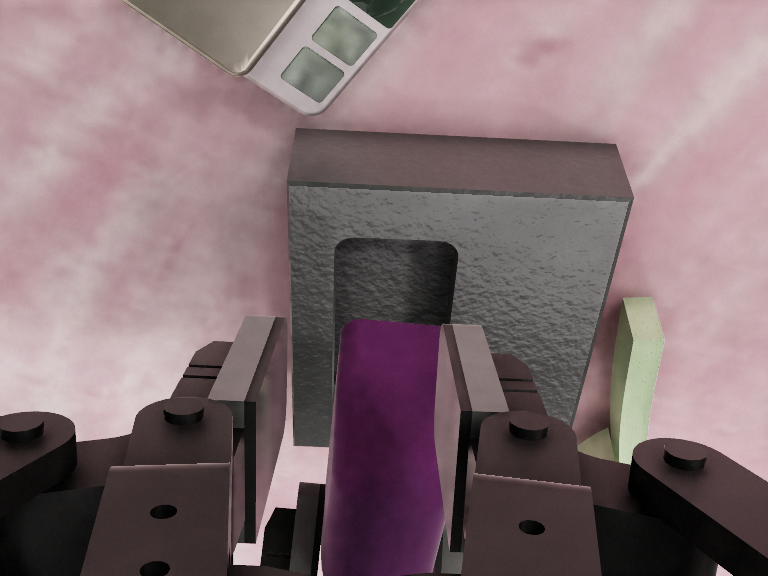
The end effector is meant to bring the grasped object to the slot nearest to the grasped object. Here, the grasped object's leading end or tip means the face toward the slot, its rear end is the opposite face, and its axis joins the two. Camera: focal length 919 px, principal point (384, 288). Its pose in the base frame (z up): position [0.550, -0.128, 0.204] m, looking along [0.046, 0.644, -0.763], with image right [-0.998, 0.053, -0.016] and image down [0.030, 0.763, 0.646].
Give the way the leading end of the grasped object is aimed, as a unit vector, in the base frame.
[-0.01, 0.01, -1.00]

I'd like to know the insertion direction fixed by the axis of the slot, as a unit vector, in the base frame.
[0.00, 0.00, -1.00]

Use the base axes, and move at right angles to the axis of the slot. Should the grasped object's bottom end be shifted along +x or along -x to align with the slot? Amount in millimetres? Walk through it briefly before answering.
Move right ≈ 0.2 mm, along [-1.00, 0.06, 0.00]
Move farther from the camera ≈ -1.8 mm, along [0.06, 1.00, 0.00]
x: 0.2 × -1.0 + -1.8 × 0.06 = -0.3 mm
So: -x, 0.3 mm

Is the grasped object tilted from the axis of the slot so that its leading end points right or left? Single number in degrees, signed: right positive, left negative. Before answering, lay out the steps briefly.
Leading end at (388, 416)
30 mm back along its center line: (385, 517)
If it were straight, that would be at (386, 517)
The difference has a component of 1.4 px left
At about 4.5 px/mm, that's 1.4 / 4.5 = 0.3 mm
Its rear end leans asin(0.3 / 30) = 1° that way, so its leading end points right
So: 1

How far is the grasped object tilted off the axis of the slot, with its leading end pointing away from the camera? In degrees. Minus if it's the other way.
0

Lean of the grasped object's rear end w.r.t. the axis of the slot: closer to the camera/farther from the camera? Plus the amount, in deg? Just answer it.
0°

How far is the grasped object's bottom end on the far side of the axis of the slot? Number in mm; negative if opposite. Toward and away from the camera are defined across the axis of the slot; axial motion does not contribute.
1.8

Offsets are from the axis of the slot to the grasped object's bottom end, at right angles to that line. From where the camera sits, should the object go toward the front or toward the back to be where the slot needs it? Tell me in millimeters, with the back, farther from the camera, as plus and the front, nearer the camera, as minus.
-1.8 mm

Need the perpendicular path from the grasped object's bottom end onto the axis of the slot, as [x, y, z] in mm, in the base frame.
[-0.3, -1.8, 0.0]

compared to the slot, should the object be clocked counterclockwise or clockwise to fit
counterclockwise

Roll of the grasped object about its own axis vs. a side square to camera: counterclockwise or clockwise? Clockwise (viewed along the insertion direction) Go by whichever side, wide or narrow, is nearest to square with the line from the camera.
clockwise

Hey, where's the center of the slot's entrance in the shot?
(390, 339)

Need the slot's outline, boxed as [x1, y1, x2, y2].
[331, 236, 460, 425]

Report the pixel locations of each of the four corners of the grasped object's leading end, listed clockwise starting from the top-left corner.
(342, 314), (463, 326), (426, 500), (324, 491)

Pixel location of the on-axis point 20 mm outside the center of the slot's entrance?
(389, 393)

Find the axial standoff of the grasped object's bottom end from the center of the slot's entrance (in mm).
26.0 mm

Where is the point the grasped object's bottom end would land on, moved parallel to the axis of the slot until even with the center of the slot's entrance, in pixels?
(389, 343)

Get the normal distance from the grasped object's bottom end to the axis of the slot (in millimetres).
1.8 mm
